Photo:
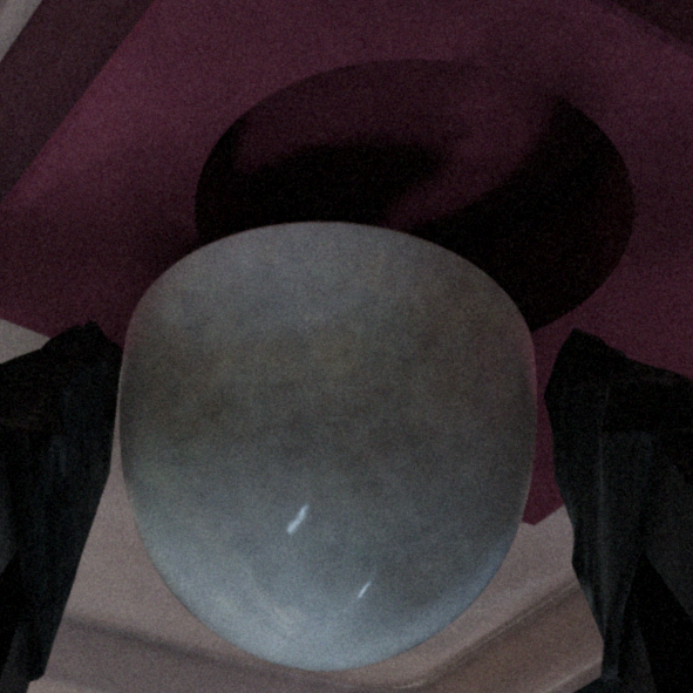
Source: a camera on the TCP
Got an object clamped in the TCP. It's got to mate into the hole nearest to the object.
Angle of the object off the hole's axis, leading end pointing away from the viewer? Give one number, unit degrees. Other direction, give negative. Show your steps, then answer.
Leading end at (328, 354)
30 mm back along its center line: (317, 642)
If it were straight, that would be at (317, 649)
The difference has a component of 7.0 px toward the viewer
At about 5.87 px/mm, that's 7.0 / 5.87 = 1.2 mm
Its rear end leans asin(1.2 / 30) = 2° that way, so its leading end points away from the viewer
Answer: +2
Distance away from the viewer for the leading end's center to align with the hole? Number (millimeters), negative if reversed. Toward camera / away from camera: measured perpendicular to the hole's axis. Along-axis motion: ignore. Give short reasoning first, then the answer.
Leading end at (328, 354), hole at (412, 221)
Gap along the axis ≈ 7.7 mm
Pushed straight in, it lands at (330, 291)
Its miss has a component of 70.5 px away from the viewer
Scale that way ≈ 6.82 px/mm
Offset = 70.5 / 6.82 = 10.3 mm
Answer: -10.3
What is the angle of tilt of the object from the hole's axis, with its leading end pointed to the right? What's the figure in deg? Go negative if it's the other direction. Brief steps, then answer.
Leading end at (328, 354)
30 mm back along its center line: (317, 642)
If it were straight, that would be at (317, 649)
The difference has a component of 0.5 px to the right
At about 12.28 px/mm, that's 0.5 / 12.28 = 0.0 mm
Its rear end leans asin(0.0 / 30) = 0° that way
Answer: 0
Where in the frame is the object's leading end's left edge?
(124, 351)
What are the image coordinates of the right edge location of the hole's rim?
(633, 225)
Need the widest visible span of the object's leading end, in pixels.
405 px
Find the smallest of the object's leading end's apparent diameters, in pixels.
262 px
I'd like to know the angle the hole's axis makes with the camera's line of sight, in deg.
48°
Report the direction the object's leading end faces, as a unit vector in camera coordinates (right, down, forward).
[0.02, -0.69, 0.72]
